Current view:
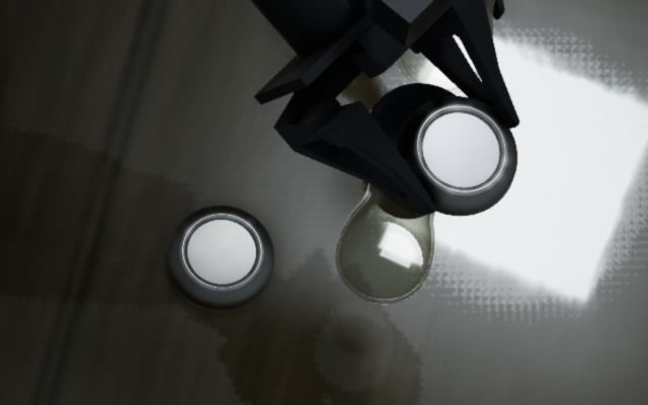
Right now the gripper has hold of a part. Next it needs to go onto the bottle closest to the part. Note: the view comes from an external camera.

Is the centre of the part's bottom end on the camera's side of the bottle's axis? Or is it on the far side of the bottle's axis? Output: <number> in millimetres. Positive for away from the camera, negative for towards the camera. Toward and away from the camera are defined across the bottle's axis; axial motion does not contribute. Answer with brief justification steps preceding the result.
Bottom at (455, 157), bottle at (422, 134)
Gap along the axis ≈ 5.5 mm
Pushed straight on, it lands at (454, 161)
Its miss has a component of 15.5 px towards the camera
Scale that way ≈ 1.76 px/mm
Offset = 15.5 / 1.76 = 8.8 mm
Final answer: -8.8
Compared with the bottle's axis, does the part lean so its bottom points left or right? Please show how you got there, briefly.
Bottom at (455, 157)
10 mm back along its center line: (460, 151)
If it were straight, that would be at (458, 149)
The difference has a component of 2.3 px right
At about 1.95 px/mm, that's 2.3 / 1.95 = 1.2 mm
Its tail end leans asin(1.2 / 10) = 7° that way, so its bottom points left
Final answer: Left
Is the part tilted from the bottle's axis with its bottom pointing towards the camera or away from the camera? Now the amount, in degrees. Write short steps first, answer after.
If it were straight, the part would be seen about 24° from end-on
It's seen about 23° from end-on
Its tail end leans 24 - 23 = 1° towards the camera, so its bottom points away from the camera
Final answer: Away, 1 deg
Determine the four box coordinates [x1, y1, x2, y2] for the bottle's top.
[365, 83, 478, 186]
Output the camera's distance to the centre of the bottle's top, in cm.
125.5 cm
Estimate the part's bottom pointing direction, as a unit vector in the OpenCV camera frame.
[-0.18, 0.29, 0.94]
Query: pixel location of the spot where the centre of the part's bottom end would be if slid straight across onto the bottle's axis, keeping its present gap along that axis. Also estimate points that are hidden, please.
(423, 130)
